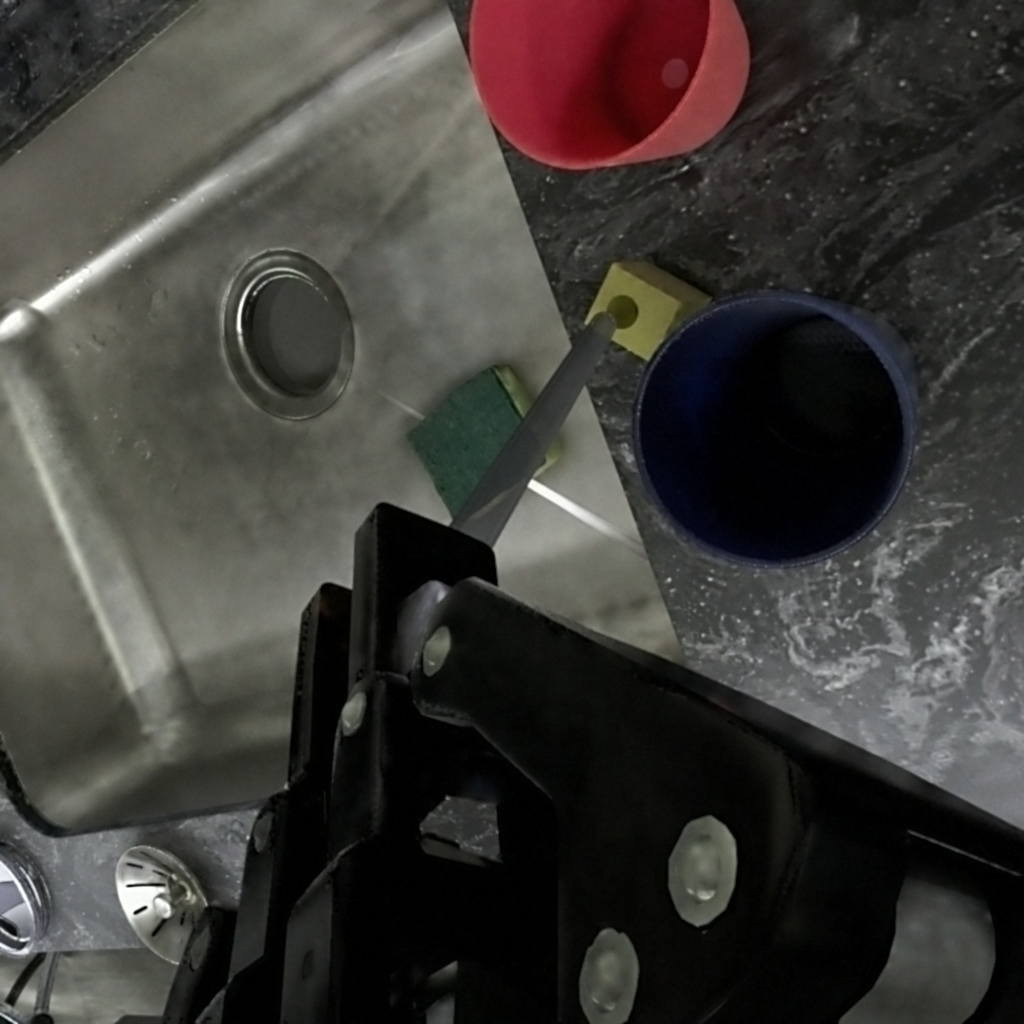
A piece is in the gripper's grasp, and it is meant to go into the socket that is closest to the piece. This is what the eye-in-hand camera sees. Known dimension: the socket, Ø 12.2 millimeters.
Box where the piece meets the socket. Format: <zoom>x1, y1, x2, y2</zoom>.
<zoom>520, 240, 660, 380</zoom>
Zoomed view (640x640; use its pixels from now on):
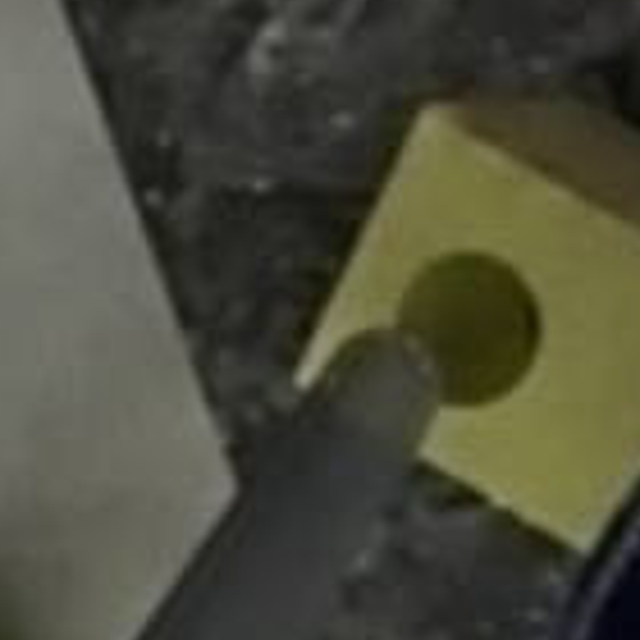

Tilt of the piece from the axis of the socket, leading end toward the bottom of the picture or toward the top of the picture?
up

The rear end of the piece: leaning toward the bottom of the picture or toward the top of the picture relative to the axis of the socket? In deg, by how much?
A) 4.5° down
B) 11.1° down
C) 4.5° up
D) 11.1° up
B

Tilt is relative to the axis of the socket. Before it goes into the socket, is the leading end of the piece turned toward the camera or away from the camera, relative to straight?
away

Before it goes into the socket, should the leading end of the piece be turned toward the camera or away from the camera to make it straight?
toward

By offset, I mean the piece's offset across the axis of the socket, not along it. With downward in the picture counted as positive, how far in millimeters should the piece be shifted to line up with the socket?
-3 mm

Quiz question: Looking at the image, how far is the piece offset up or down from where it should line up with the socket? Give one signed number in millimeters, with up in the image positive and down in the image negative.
-3 mm

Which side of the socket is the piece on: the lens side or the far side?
the far side

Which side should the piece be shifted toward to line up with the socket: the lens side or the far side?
the lens side

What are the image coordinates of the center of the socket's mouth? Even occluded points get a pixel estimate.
[466, 329]

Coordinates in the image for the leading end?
[382, 386]

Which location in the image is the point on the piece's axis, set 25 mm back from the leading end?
[333, 465]

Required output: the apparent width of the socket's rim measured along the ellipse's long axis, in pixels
158

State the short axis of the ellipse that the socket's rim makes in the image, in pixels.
145

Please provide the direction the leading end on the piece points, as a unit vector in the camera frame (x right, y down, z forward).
[0.23, -0.40, 0.89]

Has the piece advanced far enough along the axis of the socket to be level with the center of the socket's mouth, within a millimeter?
no

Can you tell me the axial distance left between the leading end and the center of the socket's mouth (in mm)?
10

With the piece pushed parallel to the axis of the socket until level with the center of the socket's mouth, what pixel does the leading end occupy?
[431, 378]

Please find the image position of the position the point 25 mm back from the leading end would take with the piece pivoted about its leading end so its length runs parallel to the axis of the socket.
[252, 410]
